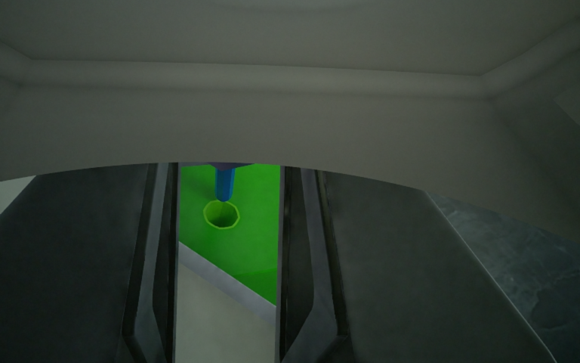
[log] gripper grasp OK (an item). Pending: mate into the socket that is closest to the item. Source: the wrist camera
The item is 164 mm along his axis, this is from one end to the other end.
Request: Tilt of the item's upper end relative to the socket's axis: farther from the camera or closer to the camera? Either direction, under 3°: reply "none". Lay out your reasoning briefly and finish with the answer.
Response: If it were straight, the item would be seen about 40° from end-on
It's seen about 18° from end-on
Its upper end leans 40 - 18 = 22° closer to the camera, so its bottom points farther from the camera
So: Closer

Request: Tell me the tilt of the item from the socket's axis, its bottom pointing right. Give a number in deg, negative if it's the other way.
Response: +3

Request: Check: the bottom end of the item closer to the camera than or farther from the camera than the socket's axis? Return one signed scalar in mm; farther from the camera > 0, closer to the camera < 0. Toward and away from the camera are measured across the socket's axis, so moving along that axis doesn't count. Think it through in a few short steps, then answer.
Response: Bottom at x=223, y=195, socket at x=221, y=214
Gap along the axis ≈ 4.0 mm
Pushed straight in, it lands at x=221, y=204
Its miss has a component of 9.6 px farther from the camera
Scale that way ≈ 2.6 px/mm
Offset = 9.6 / 2.6 = 3.7 mm
So: +3.7

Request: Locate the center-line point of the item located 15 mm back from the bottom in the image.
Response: x=224, y=179

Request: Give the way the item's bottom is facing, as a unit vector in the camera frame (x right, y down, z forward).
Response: [-0.13, 0.33, 0.94]

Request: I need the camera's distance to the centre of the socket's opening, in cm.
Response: 17.6 cm

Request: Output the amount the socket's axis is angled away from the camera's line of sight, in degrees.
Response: 38

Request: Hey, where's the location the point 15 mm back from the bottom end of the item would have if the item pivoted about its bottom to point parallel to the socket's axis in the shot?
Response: x=232, y=162

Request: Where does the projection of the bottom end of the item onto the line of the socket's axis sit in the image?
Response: x=223, y=206
